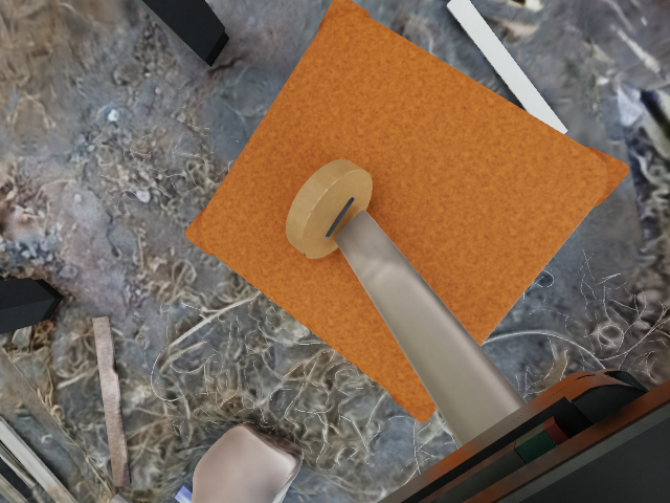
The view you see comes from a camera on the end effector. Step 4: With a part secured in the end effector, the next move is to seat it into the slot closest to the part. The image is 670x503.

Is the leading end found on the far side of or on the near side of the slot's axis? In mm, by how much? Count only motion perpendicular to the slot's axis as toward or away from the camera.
Far side, 11.3 mm

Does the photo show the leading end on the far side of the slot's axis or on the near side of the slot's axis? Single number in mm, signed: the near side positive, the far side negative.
-11.3

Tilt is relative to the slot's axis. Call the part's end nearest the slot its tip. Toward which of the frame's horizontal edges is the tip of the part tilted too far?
Toward the top edge

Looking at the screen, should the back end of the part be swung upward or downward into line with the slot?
upward

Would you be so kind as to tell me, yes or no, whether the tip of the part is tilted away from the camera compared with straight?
Yes

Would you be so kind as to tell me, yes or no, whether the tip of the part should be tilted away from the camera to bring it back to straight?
No
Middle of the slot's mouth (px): (339, 217)
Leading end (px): (349, 225)
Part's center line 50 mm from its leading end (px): (384, 275)
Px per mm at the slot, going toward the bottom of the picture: 1.6
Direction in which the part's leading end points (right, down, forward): [-0.35, -0.60, 0.72]
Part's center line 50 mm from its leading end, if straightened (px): (411, 270)
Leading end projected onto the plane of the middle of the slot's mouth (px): (345, 222)
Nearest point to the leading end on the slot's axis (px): (344, 220)
